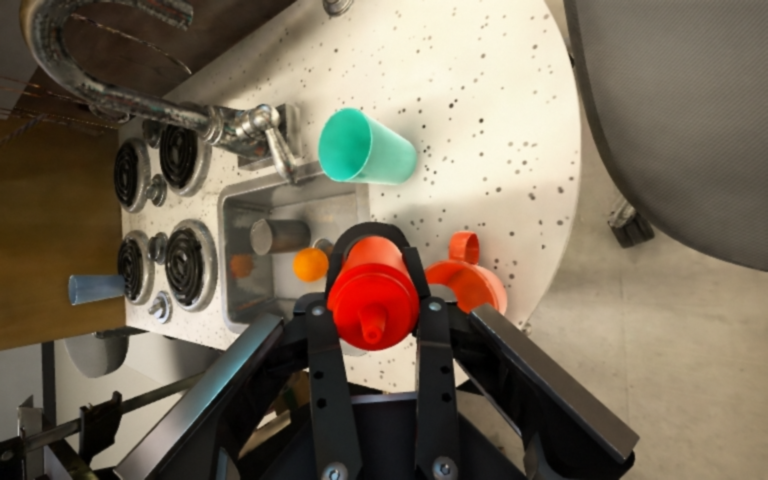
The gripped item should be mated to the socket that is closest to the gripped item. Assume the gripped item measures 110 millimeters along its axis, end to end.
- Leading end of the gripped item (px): x=375, y=262
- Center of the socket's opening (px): x=372, y=263
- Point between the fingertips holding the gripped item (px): x=373, y=267
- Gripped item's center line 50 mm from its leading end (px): x=381, y=285
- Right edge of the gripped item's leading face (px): x=402, y=262
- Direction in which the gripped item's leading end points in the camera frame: [-0.09, -0.15, 0.98]
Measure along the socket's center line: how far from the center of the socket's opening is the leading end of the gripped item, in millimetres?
Hard to tell from nearly end-on: probably 8 to 31 mm. A look from the side would help.
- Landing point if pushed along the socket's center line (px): x=373, y=260
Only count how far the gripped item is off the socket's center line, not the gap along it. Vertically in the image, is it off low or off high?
High
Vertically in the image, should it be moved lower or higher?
Lower
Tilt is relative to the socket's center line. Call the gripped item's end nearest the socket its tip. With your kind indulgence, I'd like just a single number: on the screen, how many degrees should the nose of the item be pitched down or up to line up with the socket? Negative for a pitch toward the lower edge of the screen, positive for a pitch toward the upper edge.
-7.2°
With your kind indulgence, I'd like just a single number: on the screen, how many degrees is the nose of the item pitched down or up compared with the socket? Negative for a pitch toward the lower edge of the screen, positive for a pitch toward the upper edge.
+7.2°
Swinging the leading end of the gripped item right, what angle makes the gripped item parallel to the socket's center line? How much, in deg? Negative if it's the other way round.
0.3
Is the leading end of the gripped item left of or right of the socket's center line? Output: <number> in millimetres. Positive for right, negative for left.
0.9
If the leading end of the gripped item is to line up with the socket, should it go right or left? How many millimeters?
Left, 0.9 mm
